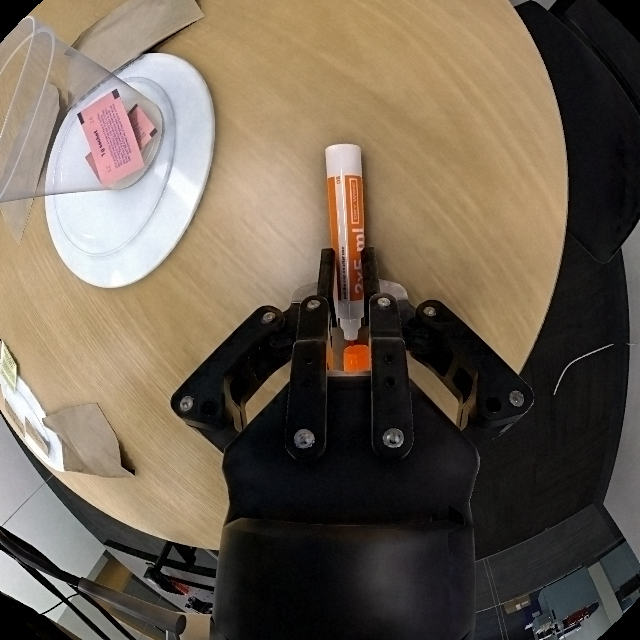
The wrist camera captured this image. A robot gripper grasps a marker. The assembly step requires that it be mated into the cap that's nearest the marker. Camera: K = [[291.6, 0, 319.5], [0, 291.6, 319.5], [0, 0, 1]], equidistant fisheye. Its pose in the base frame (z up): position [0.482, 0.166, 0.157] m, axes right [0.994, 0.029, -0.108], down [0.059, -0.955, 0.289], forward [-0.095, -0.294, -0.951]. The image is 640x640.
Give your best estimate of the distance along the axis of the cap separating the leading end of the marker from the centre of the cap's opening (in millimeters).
2 mm
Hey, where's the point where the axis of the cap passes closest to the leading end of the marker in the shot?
(355, 346)
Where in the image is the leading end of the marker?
(351, 347)
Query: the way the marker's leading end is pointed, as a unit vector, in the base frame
[0.08, -1.00, 0.00]
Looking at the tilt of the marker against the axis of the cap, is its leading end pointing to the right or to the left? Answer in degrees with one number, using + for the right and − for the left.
-6
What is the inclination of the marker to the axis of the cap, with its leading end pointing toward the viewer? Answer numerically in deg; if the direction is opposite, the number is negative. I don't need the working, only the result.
0
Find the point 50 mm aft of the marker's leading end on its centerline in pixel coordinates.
(348, 259)
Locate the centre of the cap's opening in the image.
(356, 349)
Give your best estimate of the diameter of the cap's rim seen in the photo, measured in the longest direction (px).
22 px
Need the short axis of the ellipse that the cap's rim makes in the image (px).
8 px
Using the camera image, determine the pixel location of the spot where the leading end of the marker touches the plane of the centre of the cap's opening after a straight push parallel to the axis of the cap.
(351, 349)
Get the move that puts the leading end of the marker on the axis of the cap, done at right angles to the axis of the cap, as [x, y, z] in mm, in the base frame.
[2.8, 0.5, 0.2]
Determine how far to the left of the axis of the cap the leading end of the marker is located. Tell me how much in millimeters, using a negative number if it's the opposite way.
3
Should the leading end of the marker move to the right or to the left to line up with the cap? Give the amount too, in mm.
Right, 3 mm
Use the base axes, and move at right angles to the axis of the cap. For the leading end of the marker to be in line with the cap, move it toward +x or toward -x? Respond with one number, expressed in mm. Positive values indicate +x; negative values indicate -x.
3
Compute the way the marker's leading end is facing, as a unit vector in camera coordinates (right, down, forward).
[0.05, 0.96, 0.29]
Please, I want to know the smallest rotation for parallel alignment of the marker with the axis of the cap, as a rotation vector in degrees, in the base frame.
[0, 0, 6]
